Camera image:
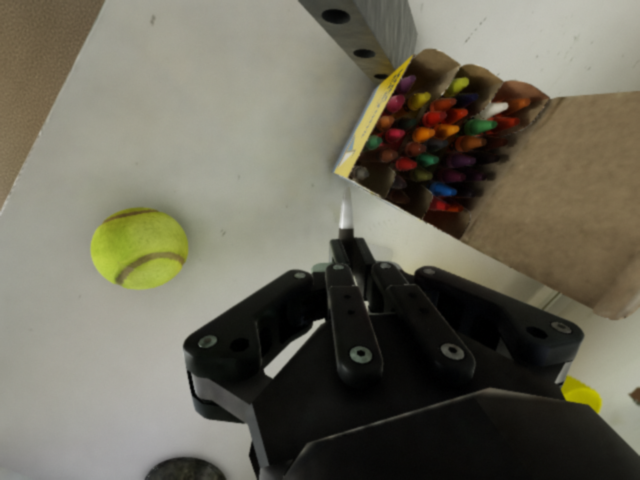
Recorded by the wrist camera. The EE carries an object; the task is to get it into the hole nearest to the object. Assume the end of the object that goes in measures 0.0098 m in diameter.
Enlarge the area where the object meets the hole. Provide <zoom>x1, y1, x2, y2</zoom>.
<zoom>200, 30, 500, 330</zoom>
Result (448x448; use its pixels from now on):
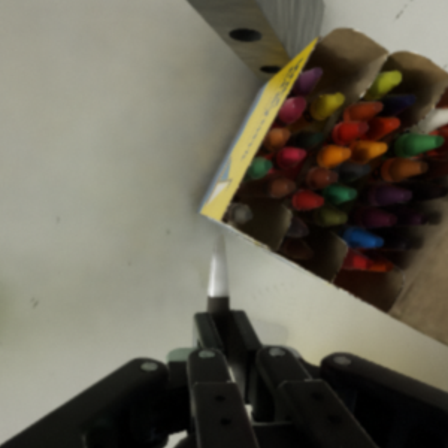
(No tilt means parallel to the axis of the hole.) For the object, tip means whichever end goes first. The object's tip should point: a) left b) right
b
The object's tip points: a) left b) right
a
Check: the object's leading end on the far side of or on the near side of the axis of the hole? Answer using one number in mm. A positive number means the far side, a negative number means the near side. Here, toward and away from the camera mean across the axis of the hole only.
-5.1
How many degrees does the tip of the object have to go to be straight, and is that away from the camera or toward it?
7°, toward the camera
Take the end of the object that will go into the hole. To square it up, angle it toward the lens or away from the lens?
Toward the lens
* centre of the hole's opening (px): (245, 35)
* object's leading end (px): (219, 234)
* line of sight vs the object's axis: 88°
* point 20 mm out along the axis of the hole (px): (237, 94)
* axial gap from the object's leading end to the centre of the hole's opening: 72.5 mm
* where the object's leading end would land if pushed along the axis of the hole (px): (246, 30)
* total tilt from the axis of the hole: 9°
